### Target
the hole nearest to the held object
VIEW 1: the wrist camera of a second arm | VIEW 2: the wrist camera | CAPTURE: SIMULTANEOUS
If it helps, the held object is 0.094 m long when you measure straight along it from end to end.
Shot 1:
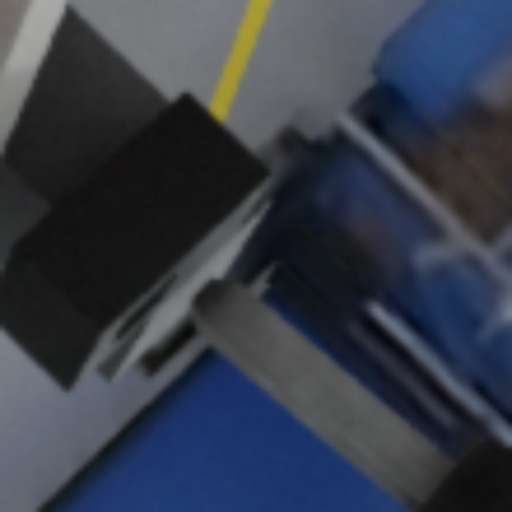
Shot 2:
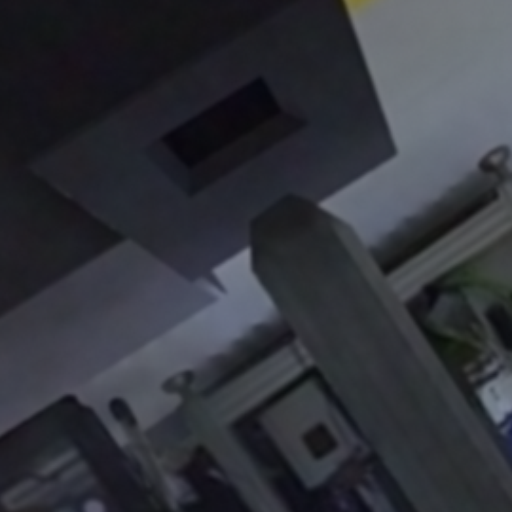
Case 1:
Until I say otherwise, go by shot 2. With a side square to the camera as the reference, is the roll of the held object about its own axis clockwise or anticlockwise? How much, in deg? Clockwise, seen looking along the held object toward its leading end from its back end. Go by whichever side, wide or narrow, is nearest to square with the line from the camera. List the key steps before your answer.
Across its leading end, its midline runs from (251, 228) to (303, 190)
Square to the camera, that would run from (249, 227) to (305, 192)
So it's rolled about 14° anticlockwise
Answer: 14 degrees anticlockwise
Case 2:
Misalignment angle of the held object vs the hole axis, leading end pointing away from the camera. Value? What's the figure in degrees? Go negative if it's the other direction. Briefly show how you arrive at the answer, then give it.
If it were straight, the held object would be seen about 72° from end-on
It's seen about 76° from end-on
Its back end leans 76 - 72 = 4° further from the camera, so its leading end points nearer to the camera
Answer: -4
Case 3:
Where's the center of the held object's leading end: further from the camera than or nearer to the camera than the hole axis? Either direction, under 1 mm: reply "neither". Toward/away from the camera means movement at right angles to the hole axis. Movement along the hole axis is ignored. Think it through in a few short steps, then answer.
Shot 2: leading end at (277, 209), hole at (230, 135)
Shot 1: leading end at (199, 292), hole at (144, 309)
Let g be the gap along the axis, d the offset away from shot 2's camera, and s the offset to the right in shot 2
s ≈ -0.1 mm
In shot 2 it looks 7.2 mm out along the axis: 0.93 g + 0.37 d = 7.2
In shot 1 it looks -8.1 mm across the axis (down is positive): -0.89 d - 0.45 s = -8.1
Solving: g = 4.1 mm, d = 9.2 mm
Answer: Further
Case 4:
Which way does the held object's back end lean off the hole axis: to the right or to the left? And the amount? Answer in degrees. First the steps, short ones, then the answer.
Leading end at (277, 209)
30 mm back along its center line: (454, 473)
If it were straight, that would be at (450, 475)
The difference has a component of 5.2 px to the right
At about 9.58 px/mm, that's 5.2 / 9.58 = 0.5 mm
Its back end leans asin(0.5 / 30) = 1° that way, so its leading end points to the left
Answer: 1 degree right
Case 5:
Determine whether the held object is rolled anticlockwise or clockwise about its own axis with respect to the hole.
Anticlockwise
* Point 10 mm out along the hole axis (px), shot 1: (188, 351)
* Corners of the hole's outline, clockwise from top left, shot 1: (127, 319), (178, 271), (161, 299), (110, 346)
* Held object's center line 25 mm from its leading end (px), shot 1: (316, 390)
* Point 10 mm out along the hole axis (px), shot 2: (297, 237)
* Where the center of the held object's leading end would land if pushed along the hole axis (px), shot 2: (252, 170)
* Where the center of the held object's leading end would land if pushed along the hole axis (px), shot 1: (181, 275)
